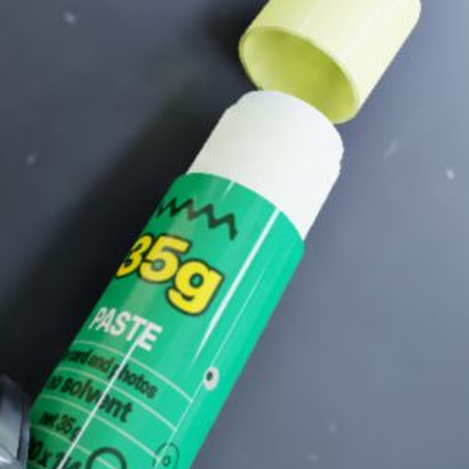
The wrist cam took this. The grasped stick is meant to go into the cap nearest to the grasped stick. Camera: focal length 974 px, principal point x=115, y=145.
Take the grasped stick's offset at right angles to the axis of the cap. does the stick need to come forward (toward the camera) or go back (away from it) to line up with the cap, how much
back, 1.7 mm

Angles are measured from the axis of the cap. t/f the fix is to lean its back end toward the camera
false

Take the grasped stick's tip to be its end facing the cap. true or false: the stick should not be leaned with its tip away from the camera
true

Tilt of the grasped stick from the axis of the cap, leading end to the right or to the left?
left
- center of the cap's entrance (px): x=297, y=76
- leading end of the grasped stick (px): x=289, y=128
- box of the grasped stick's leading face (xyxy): [237, 88, 344, 167]
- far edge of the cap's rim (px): x=279, y=103
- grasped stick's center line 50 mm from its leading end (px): x=177, y=321
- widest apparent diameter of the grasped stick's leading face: 117 px
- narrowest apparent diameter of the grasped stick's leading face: 62 px
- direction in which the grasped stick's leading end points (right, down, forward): [0.51, -0.74, 0.44]
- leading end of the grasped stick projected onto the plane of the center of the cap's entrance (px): x=319, y=86
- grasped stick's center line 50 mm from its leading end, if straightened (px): x=158, y=314
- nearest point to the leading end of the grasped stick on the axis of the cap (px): x=267, y=118
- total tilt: 5.2 degrees
